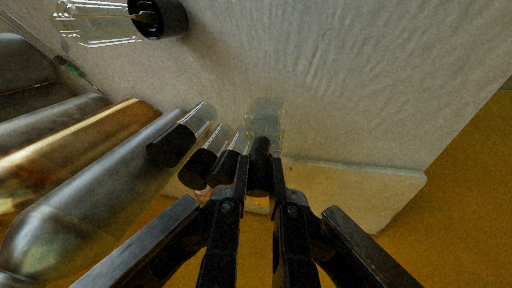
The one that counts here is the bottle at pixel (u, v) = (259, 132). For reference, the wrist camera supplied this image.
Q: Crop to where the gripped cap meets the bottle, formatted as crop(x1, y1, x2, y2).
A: crop(210, 90, 320, 200)
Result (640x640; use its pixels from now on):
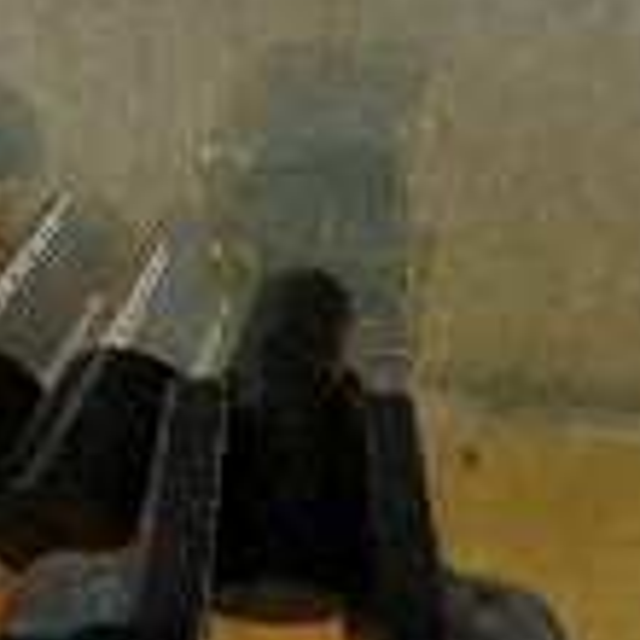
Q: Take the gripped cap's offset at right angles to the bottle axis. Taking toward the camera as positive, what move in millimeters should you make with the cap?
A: 4.6 mm
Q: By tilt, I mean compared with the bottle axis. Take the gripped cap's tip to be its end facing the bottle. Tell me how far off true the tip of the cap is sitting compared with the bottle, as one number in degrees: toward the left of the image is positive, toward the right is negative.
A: 13°
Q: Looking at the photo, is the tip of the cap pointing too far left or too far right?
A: It's pointing too far left.
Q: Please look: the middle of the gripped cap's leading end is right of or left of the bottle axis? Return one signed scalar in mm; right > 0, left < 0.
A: 7.6
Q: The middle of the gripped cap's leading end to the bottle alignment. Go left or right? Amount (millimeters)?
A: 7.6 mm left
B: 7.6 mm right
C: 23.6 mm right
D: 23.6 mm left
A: A
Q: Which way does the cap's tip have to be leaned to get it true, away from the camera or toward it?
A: Away
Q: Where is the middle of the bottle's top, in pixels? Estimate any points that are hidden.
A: (285, 245)
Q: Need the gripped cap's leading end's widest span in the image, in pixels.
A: 140
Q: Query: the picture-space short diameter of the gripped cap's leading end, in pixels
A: 69
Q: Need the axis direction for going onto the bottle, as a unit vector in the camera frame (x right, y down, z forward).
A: [0.23, -0.61, 0.76]
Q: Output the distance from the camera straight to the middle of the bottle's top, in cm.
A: 14.3 cm
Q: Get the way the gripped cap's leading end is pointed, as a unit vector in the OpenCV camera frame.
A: [0.05, -0.82, 0.57]
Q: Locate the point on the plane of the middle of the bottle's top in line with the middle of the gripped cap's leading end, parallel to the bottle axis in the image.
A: (323, 282)
